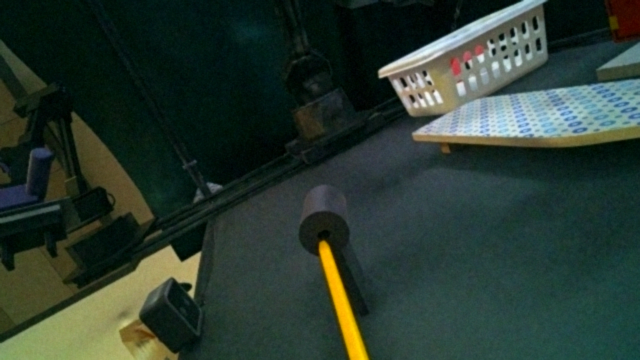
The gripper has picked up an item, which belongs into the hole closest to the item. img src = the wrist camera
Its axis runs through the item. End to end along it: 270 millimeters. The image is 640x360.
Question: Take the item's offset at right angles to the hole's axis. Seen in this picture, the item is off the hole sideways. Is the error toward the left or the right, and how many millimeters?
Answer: Toward the left, 0.9 mm
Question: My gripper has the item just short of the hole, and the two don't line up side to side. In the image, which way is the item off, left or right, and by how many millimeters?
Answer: Left, 0.9 mm
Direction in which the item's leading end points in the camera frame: [-0.14, -0.30, 0.94]
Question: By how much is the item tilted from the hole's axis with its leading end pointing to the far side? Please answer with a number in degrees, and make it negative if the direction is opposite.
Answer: -0.4
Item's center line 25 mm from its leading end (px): (328, 262)
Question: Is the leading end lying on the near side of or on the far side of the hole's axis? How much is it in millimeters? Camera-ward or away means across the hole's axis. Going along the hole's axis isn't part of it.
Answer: Far side, 4.3 mm
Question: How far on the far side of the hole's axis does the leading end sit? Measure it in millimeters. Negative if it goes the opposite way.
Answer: 4.3
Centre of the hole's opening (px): (323, 234)
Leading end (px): (322, 241)
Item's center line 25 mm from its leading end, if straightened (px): (320, 262)
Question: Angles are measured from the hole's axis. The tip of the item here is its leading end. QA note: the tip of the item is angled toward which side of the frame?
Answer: Left
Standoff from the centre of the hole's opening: 1.1 mm
